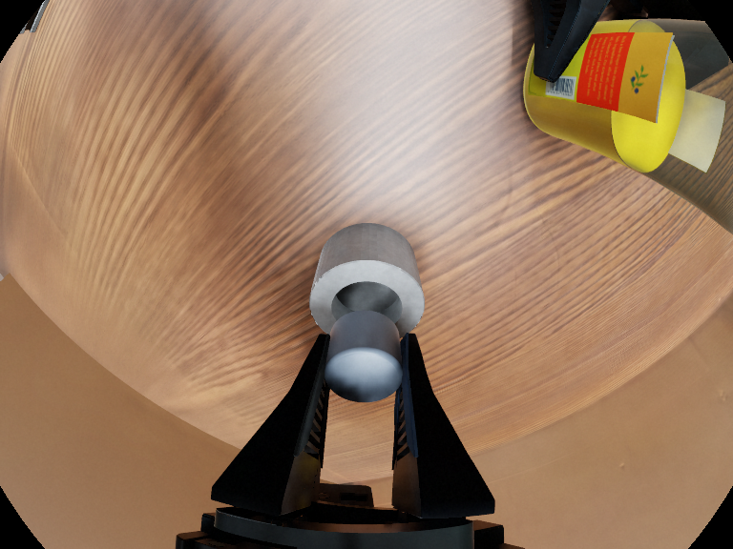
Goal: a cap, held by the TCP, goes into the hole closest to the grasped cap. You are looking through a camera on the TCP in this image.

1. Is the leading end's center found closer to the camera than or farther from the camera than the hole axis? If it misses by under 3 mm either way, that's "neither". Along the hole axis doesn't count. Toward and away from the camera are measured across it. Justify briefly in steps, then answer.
Leading end at (364, 339), hole at (366, 309)
Gap along the axis ≈ 20.6 mm
Pushed straight in, it lands at (365, 309)
Its miss has a component of 0.4 px closer to the camera
Scale that way ≈ 1.41 px/mm
Offset = 0.4 / 1.41 = 0.3 mm
Final answer: neither
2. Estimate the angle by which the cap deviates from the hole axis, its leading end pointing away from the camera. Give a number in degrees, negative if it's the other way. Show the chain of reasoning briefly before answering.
Leading end at (364, 339)
20 mm back along its center line: (363, 369)
If it were straight, that would be at (363, 374)
The difference has a component of 4.9 px closer to the camera
At about 1.35 px/mm, that's 4.9 / 1.35 = 3.6 mm
Its back end leans asin(3.6 / 20) = 10° that way, so its leading end points farther from the camera
Final answer: 10
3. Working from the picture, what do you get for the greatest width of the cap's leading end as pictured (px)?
69 px
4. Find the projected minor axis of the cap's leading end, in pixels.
54 px
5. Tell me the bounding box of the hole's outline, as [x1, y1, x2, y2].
[331, 281, 402, 333]
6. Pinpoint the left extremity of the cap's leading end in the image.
(330, 338)
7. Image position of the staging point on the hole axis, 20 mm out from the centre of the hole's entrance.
(366, 338)
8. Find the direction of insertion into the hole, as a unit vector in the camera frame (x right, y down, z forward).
[0.02, -0.59, 0.81]
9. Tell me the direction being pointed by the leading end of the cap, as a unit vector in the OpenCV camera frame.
[0.01, -0.43, 0.90]
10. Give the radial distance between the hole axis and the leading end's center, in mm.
0.8 mm
